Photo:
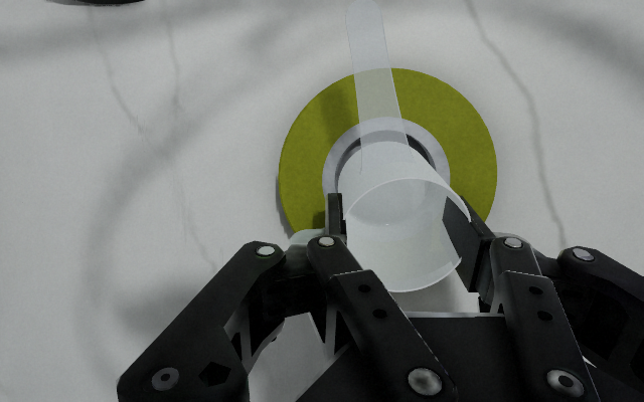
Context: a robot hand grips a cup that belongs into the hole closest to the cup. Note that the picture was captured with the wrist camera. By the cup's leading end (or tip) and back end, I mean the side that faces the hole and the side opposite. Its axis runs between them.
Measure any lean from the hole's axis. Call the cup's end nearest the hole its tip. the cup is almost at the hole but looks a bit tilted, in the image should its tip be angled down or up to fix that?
its tip should be angled down.
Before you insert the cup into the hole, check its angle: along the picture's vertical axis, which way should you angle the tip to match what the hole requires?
Down
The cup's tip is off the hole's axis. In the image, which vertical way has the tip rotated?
Up
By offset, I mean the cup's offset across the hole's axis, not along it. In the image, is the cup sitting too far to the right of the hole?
No
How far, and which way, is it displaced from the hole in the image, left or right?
1.0 mm left
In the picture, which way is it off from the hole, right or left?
left
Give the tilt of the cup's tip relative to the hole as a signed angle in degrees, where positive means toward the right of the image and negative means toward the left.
-5.2°
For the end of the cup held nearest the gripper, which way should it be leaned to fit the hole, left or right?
left
